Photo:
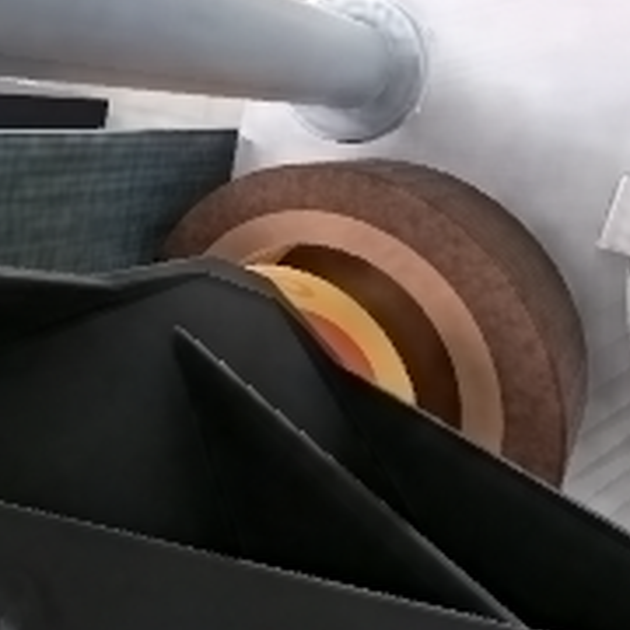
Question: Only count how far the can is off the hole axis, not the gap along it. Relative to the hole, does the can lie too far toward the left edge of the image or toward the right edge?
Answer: It lies too far toward the right edge.
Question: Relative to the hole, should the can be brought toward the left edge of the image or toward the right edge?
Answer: It should be brought toward the left edge.
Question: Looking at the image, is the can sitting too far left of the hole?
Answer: No
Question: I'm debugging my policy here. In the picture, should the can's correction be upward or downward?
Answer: Downward
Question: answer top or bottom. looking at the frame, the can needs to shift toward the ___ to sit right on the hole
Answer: bottom
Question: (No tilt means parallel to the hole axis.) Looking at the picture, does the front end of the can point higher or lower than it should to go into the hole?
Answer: lower
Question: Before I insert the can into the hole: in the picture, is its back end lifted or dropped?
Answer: Lifted
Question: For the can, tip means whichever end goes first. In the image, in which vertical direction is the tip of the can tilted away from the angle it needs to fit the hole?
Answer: Down
